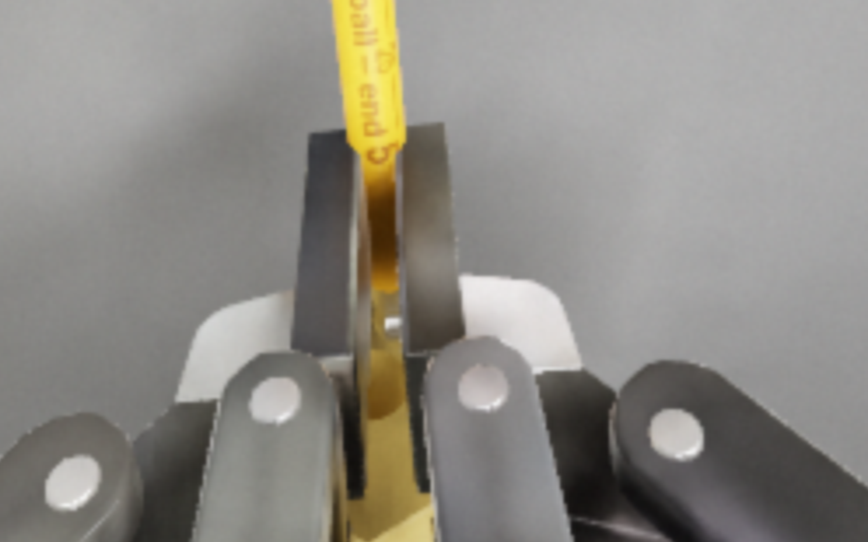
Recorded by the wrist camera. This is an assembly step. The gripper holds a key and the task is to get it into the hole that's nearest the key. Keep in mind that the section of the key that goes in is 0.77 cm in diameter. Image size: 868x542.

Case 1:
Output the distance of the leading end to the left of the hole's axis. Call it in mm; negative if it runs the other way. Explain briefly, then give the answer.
Leading end at [396, 328], hole at [369, 384]
Gap along the axis ≈ 1.2 mm
Pushed straight in, it lands at [396, 334]
Its miss has a component of 26.9 px to the right
Scale that way ≈ 7.03 px/mm
Offset = 26.9 / 7.03 = 3.8 mm
So: -3.8

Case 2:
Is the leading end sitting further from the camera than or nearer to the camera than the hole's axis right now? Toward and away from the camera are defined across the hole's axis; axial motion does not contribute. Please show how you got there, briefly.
Leading end at [396, 328], hole at [369, 384]
Gap along the axis ≈ 1.2 mm
Pushed straight in, it lands at [396, 334]
Its miss has a component of 48.4 px further from the camera
Scale that way ≈ 6.11 px/mm
Offset = 48.4 / 6.11 = 7.9 mm
So: Further

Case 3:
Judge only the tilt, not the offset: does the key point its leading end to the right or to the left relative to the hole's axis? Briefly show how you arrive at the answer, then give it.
Leading end at [396, 328]
50 mm back along its center line: [366, 47]
If it were straight, that would be at [395, 40]
The difference has a component of 29.0 px to the left
At about 7.81 px/mm, that's 29.0 / 7.81 = 3.7 mm
Its tail end leans asin(3.7 / 50) = 4° that way, so its leading end points to the right
So: Right

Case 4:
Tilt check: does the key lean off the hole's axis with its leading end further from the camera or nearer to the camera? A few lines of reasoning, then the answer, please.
If it were straight, the key would be seen about 41° from end-on
It's seen about 40° from end-on
Its tail end leans 41 - 40 = 1° nearer to the camera, so its leading end points further from the camera
So: Further
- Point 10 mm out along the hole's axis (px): [369, 330]
